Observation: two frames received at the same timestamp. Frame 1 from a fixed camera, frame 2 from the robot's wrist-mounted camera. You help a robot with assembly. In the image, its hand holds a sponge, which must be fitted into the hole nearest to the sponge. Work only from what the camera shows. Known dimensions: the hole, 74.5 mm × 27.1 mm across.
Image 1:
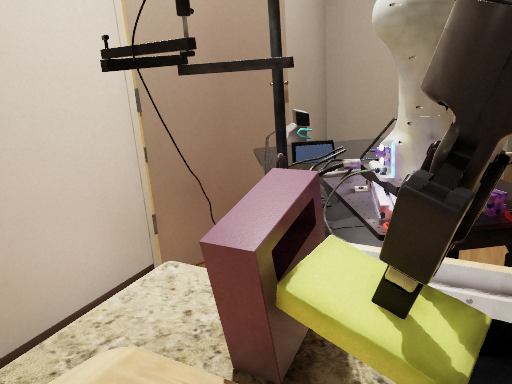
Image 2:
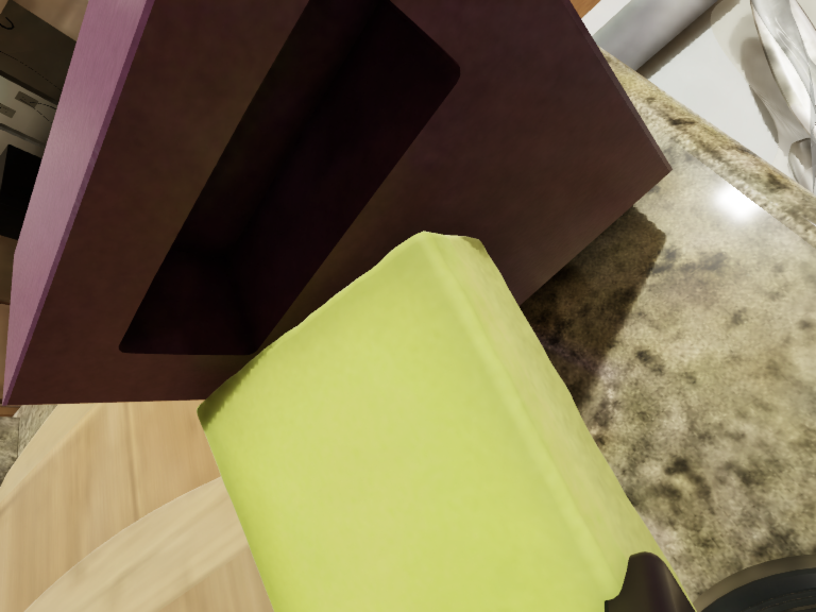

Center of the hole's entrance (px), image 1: [296, 236]
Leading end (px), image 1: [302, 267]
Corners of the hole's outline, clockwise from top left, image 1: [313, 195], [316, 224], [277, 284], [271, 251]
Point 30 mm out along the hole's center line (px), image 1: [336, 242]
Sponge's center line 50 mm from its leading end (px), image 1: [367, 305]
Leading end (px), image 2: [319, 326]
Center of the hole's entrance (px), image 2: [274, 225]
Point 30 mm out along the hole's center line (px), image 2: [332, 371]
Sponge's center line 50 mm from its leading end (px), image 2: [435, 577]
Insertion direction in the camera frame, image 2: [-0.42, -0.75, 0.51]
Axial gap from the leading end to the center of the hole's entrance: 9.0 mm
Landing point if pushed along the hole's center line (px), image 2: [306, 293]
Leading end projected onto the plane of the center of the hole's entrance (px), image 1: [291, 264]
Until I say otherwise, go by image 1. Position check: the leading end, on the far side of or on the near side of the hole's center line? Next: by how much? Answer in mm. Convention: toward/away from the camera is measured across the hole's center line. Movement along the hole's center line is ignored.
Near side, 1.4 mm
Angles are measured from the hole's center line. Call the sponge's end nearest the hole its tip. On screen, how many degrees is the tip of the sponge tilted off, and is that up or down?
19°, up
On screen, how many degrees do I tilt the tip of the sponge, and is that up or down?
19°, down
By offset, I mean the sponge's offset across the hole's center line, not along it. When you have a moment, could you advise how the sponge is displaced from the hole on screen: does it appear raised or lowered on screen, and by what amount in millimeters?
Lowered, 20.4 mm
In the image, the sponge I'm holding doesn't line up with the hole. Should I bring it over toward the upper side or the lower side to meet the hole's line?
upper
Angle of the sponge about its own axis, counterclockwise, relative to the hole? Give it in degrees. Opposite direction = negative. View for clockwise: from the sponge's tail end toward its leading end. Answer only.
0
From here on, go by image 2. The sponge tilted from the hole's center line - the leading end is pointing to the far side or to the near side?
Near side
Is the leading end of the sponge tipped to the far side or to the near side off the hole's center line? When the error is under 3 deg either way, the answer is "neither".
Near side
